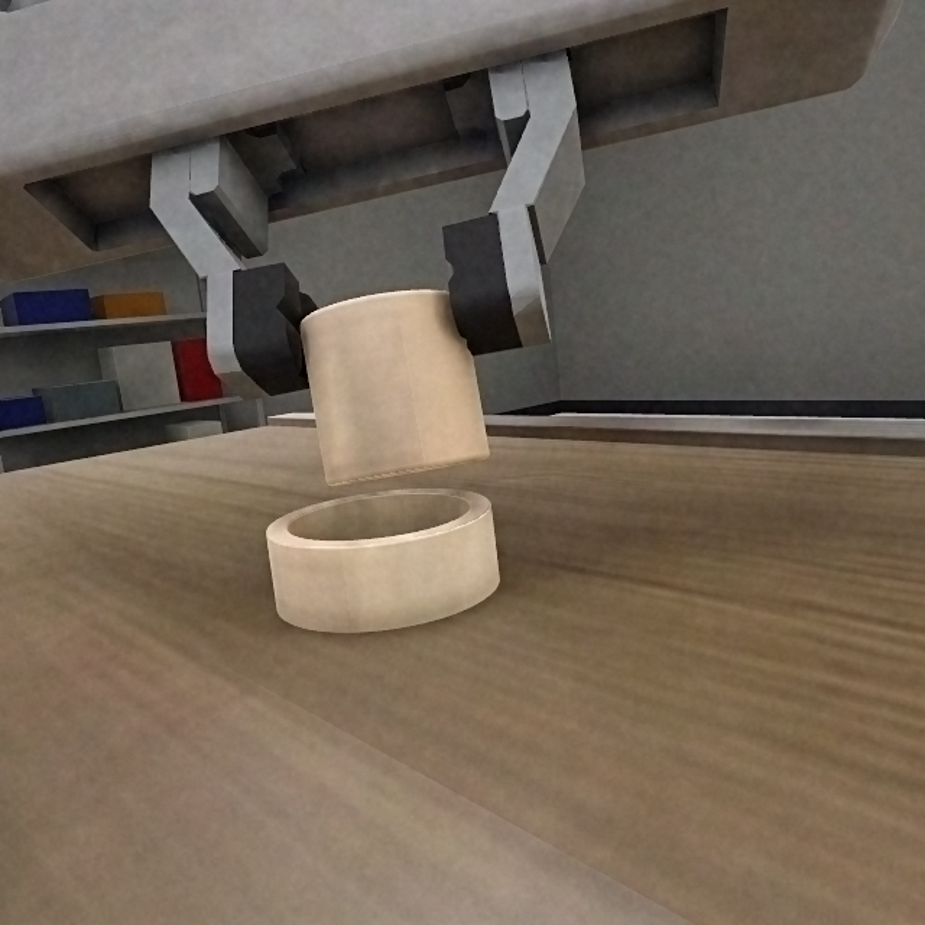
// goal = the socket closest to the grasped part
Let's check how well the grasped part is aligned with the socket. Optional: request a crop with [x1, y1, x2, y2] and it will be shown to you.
[210, 250, 650, 690]
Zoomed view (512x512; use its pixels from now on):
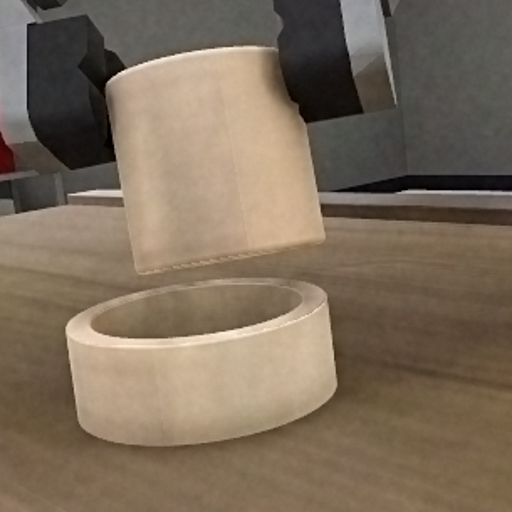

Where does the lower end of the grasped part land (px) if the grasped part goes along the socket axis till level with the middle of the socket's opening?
[237, 305]

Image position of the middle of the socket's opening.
[197, 308]

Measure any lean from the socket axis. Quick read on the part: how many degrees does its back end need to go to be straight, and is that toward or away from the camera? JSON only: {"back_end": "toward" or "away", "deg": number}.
{"back_end": "toward", "deg": 11}

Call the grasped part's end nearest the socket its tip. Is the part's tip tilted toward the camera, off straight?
Yes.

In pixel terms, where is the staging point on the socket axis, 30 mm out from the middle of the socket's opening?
[173, 112]

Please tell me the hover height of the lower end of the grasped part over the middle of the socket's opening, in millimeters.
7.2 mm

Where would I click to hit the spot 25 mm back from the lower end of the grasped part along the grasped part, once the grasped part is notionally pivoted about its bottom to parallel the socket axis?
[212, 93]

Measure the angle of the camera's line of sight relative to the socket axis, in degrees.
77°

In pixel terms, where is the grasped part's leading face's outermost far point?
[231, 260]

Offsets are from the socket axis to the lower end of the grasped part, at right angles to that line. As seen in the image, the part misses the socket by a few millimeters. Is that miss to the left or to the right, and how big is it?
To the right, 6.1 mm

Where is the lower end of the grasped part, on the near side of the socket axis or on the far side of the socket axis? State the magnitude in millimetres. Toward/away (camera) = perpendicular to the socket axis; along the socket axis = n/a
near side, 1.0 mm

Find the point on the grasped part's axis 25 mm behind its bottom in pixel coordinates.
[204, 97]

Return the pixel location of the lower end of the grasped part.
[232, 259]

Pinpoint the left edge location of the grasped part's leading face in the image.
[136, 275]
